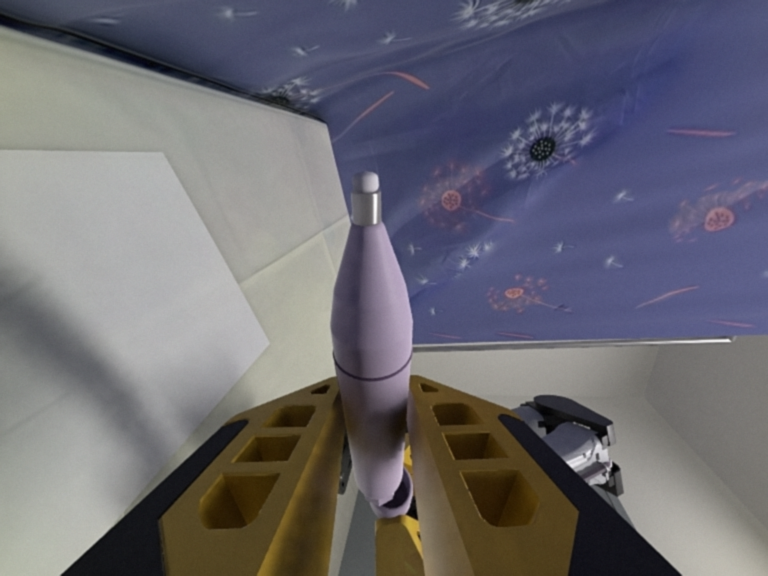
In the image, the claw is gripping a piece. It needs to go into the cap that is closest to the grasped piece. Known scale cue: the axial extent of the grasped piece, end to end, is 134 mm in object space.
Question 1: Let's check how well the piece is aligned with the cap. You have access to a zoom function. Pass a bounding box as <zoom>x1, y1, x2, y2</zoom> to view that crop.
<zoom>330, 430, 460, 560</zoom>
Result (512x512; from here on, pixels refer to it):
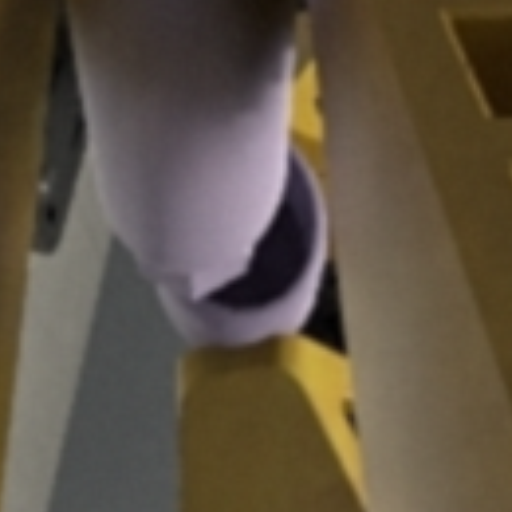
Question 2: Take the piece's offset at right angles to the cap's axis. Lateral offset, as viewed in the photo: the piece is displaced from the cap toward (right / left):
Left
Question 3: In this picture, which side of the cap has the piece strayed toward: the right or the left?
It has strayed toward the left.
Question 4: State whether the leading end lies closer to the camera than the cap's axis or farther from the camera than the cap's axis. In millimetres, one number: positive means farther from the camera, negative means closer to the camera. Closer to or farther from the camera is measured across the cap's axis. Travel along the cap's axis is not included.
-1.7
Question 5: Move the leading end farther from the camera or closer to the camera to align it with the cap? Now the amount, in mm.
Farther, 1.7 mm
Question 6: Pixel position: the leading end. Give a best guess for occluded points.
(193, 209)
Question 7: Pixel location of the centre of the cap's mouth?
(241, 214)
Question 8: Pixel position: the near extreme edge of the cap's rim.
(232, 310)
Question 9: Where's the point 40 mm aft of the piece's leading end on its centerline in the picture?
(185, 37)
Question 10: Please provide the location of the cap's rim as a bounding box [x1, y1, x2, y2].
[166, 129, 315, 310]
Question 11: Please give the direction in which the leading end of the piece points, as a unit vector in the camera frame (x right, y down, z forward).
[0.01, 0.85, 0.53]
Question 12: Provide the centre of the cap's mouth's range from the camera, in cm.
15.2 cm
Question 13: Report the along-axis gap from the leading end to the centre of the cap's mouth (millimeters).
3.4 mm
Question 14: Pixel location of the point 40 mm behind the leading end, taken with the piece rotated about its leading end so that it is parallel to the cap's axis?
(206, 35)
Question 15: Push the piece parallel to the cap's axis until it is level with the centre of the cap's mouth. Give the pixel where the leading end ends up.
(192, 222)
